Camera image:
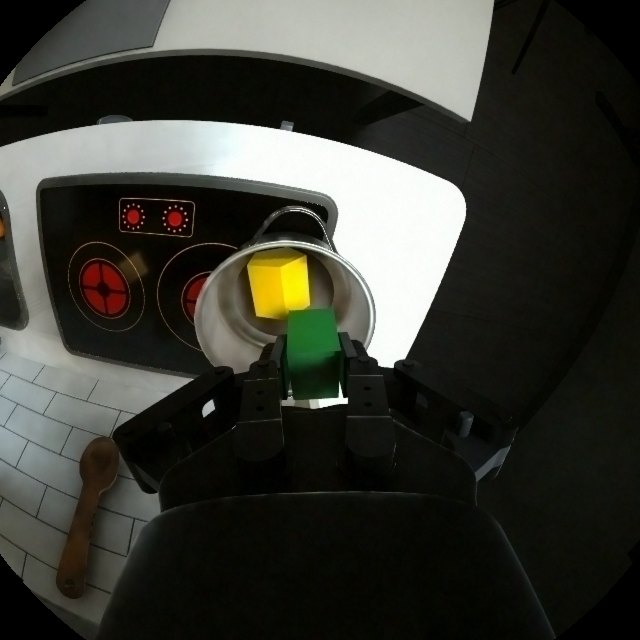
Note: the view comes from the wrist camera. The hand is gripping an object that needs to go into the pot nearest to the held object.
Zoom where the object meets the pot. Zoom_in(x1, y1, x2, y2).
zoom_in(90, 50, 480, 440)
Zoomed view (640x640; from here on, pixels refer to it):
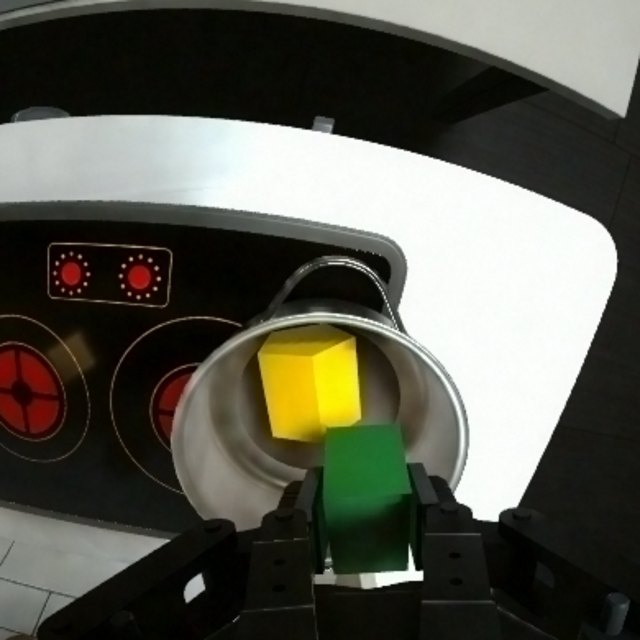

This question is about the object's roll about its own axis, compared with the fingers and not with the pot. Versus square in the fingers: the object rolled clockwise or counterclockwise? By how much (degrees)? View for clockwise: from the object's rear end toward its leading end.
0.3 degrees counterclockwise

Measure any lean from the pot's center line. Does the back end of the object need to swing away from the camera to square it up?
No

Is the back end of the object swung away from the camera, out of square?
Yes

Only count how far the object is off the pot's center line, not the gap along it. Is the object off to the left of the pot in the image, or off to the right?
It's off to the right.

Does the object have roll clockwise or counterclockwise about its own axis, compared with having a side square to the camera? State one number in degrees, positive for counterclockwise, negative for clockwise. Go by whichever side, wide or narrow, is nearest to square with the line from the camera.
-0.4

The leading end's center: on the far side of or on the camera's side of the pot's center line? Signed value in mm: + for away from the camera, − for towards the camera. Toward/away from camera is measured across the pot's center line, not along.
-1.2

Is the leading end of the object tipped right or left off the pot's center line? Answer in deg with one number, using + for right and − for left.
+3.9

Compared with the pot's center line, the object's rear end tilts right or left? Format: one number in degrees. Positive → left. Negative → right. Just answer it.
+3.9

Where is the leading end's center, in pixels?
(364,466)

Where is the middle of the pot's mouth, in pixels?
(321,462)

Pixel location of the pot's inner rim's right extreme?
(462,446)

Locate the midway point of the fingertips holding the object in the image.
(366,497)

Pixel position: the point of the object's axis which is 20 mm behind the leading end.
(366,501)

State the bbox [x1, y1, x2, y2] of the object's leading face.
[326, 423, 399, 503]

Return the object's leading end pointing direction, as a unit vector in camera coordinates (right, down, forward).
[-0.06, -0.59, 0.80]

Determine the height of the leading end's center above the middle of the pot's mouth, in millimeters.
7.2

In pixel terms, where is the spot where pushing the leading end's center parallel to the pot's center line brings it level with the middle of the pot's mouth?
(362,455)

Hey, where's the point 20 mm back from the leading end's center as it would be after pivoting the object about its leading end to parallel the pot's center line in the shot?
(370,498)

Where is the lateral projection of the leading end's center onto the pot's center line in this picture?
(321,473)
